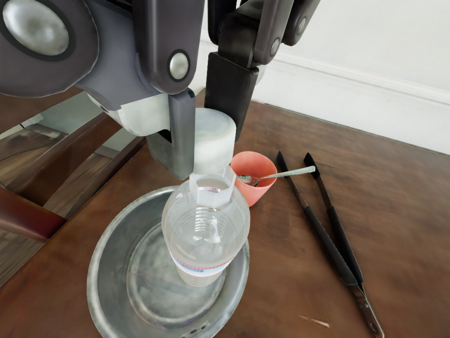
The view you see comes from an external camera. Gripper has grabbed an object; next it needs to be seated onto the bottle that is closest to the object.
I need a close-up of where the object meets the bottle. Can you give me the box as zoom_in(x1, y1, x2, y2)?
zoom_in(160, 90, 290, 220)
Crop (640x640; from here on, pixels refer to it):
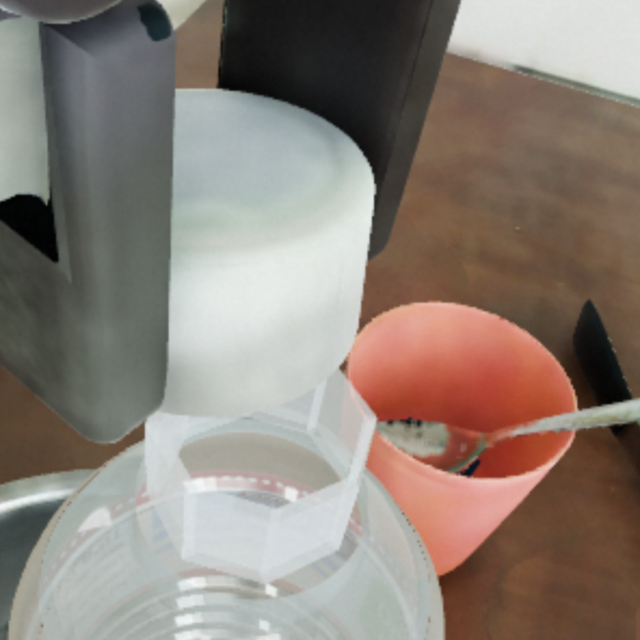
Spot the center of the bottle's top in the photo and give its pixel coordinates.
(264, 421)
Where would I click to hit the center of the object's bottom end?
(210, 309)
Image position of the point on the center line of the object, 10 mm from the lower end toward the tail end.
(209, 225)
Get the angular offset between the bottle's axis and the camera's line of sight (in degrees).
39
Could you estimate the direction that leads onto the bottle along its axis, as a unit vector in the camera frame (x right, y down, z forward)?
[-0.15, 0.65, 0.74]
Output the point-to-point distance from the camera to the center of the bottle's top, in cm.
8.4 cm
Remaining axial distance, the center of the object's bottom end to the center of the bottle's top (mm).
9.6 mm
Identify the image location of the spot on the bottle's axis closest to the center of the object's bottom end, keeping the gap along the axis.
(274, 359)
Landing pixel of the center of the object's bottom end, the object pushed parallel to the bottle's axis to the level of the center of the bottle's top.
(206, 372)
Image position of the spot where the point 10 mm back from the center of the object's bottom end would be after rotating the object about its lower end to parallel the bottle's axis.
(215, 229)
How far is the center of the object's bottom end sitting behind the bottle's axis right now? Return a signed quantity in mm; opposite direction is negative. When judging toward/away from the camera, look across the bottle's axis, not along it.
6.0
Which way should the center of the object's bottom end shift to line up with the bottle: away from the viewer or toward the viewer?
toward
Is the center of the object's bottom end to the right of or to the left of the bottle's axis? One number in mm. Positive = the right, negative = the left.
-6.7
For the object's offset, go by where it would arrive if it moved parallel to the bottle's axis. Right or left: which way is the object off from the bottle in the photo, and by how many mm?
Left, 6.7 mm
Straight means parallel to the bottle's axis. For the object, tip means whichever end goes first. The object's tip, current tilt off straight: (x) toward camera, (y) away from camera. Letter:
x
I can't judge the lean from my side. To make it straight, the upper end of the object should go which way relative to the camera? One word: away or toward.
toward
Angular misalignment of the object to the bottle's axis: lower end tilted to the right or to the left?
right
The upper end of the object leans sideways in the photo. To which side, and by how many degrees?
Left, 4°
